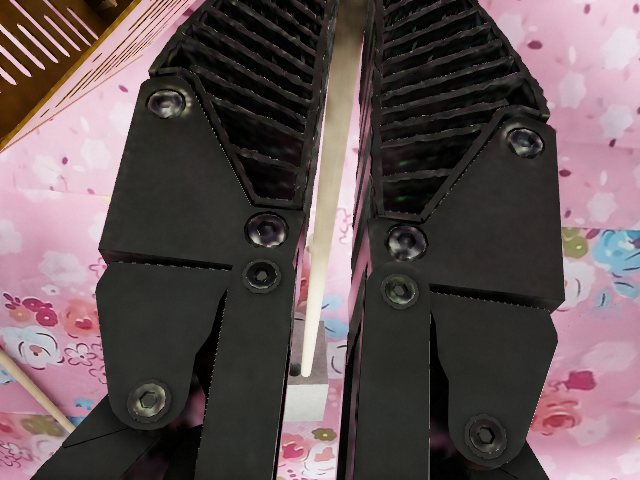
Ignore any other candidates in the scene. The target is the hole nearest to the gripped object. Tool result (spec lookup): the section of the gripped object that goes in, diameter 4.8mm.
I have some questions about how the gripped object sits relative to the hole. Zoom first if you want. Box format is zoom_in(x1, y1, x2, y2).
zoom_in(270, 320, 370, 420)
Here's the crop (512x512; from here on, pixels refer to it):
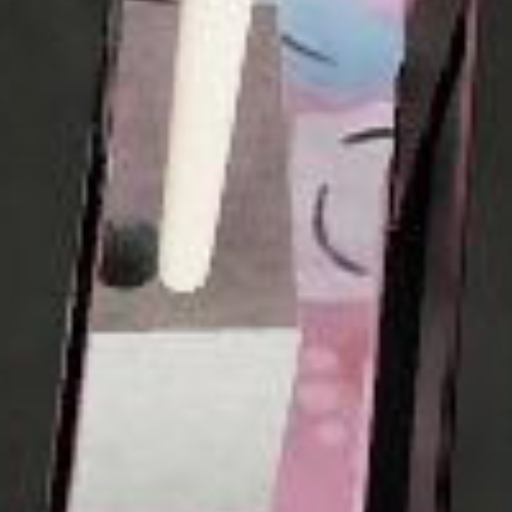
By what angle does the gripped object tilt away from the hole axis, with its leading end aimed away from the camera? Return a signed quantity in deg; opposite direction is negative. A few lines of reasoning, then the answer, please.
If it were straight, the gripped object would be seen about 27° from end-on
It's seen about 23° from end-on
Its tail end leans 27 - 23 = 4° toward the camera, so its leading end points away from the camera
Answer: 4
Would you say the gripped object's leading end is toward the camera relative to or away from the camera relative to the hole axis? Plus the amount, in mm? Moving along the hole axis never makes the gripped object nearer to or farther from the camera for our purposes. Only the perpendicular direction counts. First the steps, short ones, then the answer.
Leading end at x=182, y=272, hole at x=124, y=252
Gap along the axis ≈ 1.6 mm
Pushed straight in, it lands at x=181, y=281
Its miss has a component of 23.7 px toward the camera
Scale that way ≈ 10.05 px/mm
Offset = 23.7 / 10.05 = 2.4 mm
Answer: 2.4 mm toward
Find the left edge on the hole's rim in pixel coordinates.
x=84, y=249
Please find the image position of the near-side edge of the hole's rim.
x=121, y=289
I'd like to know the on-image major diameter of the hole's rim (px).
81
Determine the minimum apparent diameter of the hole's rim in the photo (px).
73
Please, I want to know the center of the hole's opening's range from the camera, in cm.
28.3 cm
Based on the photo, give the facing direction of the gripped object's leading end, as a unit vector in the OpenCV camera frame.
[-0.07, 0.58, 0.81]
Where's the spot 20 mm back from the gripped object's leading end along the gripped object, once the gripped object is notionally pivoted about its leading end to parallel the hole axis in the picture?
x=193, y=164
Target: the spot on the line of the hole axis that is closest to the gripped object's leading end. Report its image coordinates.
x=125, y=244
